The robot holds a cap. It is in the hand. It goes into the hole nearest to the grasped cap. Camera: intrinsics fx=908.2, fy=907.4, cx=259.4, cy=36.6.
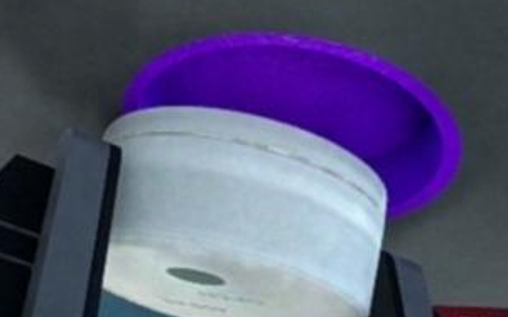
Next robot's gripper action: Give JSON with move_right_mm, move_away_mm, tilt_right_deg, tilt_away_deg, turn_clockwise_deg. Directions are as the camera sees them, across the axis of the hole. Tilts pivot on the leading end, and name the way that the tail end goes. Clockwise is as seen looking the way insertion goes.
{"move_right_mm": 5.3, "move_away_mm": -3.8, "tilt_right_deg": 3, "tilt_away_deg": -10, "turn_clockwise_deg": 0}
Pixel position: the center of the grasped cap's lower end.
(243, 172)
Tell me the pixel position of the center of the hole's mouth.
(287, 142)
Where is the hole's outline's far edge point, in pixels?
(273, 215)
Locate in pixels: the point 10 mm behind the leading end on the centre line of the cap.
(227, 240)
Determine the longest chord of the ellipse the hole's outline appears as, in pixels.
307 px
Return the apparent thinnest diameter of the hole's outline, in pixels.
169 px
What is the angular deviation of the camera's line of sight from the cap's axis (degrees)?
69°
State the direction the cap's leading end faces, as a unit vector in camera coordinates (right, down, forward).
[0.21, -0.85, 0.49]
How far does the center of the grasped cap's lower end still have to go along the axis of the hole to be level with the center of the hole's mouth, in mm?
4 mm
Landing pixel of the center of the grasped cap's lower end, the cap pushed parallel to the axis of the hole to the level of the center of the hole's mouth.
(248, 150)
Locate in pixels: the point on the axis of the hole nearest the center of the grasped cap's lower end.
(284, 165)
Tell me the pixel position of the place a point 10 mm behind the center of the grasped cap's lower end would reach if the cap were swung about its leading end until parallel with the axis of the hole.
(231, 236)
